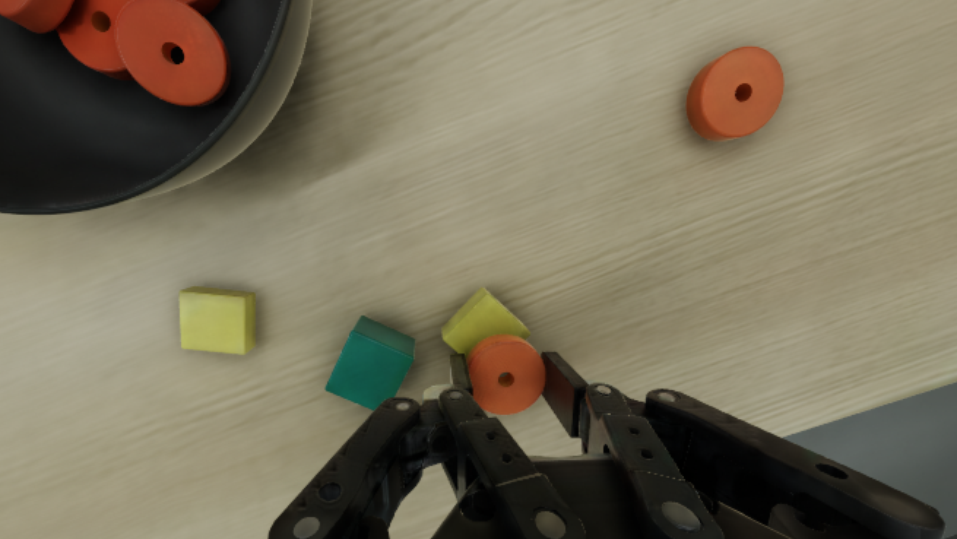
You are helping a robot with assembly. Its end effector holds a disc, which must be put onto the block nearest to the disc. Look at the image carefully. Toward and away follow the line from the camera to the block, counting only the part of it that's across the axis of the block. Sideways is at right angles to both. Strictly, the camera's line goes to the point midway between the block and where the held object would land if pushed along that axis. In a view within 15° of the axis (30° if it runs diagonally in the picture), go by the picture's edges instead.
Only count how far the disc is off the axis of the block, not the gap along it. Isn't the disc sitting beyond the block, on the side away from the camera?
Yes

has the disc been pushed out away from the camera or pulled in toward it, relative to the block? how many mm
pushed out away from the camera, 16.8 mm
